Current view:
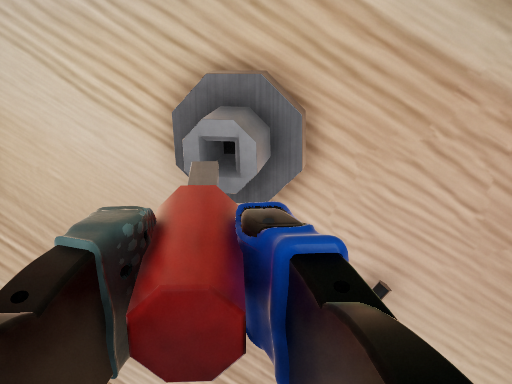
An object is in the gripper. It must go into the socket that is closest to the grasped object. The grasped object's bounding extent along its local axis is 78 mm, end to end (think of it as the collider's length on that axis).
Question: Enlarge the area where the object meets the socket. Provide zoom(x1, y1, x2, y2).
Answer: zoom(120, 100, 250, 230)
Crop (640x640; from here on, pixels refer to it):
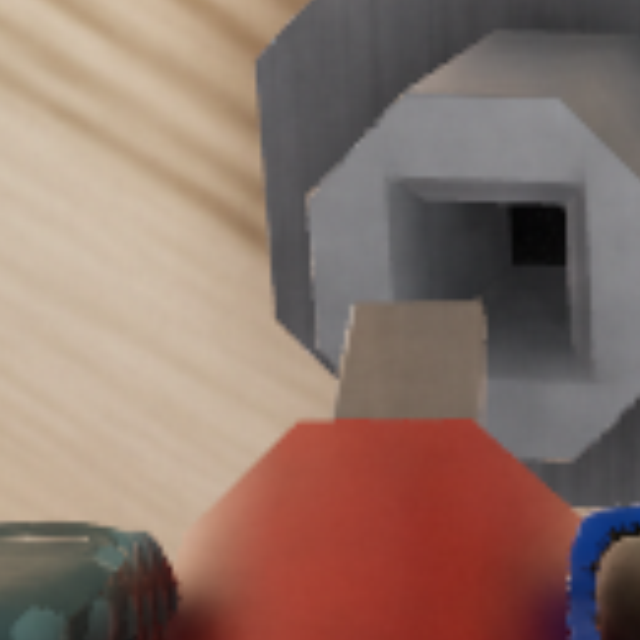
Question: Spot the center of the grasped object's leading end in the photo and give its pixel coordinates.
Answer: (420, 352)
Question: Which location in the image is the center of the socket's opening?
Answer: (489, 280)
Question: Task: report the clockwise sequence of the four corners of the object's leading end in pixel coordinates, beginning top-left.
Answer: (357, 295), (480, 293), (483, 408), (361, 410)
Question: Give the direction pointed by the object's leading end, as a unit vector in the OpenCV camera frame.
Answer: [-0.04, -0.38, 0.93]
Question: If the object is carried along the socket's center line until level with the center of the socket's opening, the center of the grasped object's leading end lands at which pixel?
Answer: (493, 283)
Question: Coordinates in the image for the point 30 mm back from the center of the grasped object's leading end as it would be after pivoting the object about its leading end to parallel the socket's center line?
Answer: (229, 535)
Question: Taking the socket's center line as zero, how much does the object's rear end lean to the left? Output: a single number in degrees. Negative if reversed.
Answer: -16
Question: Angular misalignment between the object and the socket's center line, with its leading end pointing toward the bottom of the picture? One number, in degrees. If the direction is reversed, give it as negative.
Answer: -2
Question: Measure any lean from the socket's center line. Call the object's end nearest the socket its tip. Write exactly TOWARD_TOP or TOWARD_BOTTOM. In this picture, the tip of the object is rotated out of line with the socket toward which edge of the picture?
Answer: TOWARD_TOP
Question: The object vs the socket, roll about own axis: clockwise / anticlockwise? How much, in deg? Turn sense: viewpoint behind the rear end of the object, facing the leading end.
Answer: Clockwise, 2°
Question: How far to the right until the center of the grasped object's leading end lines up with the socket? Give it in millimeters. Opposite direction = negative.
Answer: -0.2
